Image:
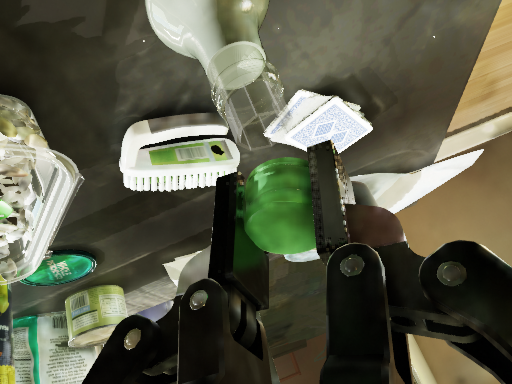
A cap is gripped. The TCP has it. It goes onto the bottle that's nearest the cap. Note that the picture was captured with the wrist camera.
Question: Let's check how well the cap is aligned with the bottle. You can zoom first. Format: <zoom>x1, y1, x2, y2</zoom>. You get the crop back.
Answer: <zoom>170, 70, 370, 270</zoom>
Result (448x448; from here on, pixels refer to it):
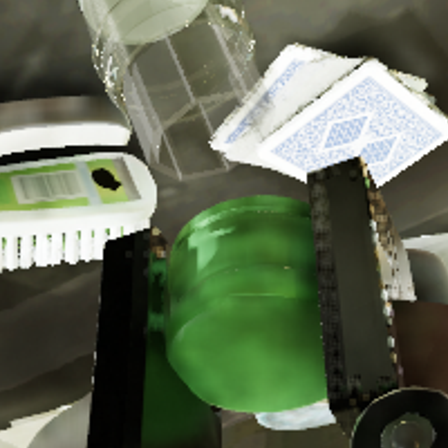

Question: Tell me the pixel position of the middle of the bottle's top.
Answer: x=212, y=137

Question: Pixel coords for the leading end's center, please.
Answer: x=260, y=259

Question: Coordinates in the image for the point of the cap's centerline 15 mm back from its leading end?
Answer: x=264, y=346

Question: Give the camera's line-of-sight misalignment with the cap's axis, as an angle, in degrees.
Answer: 47°

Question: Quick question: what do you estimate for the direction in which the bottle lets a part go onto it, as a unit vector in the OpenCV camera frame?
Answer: [-0.32, -0.83, 0.47]

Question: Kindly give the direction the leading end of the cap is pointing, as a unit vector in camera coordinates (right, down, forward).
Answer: [0.01, -0.75, 0.67]

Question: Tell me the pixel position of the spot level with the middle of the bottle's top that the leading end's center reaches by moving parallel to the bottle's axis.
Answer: x=212, y=146

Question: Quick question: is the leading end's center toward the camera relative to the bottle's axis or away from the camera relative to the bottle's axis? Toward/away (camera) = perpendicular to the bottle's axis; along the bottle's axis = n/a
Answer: away

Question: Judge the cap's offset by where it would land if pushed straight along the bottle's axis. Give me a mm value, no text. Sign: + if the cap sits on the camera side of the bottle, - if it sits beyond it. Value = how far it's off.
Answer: -2.2

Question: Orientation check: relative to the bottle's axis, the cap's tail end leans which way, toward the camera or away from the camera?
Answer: toward

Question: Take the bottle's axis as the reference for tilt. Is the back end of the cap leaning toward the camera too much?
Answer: Yes

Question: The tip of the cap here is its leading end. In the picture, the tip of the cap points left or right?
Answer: right

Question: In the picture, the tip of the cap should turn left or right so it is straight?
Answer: left
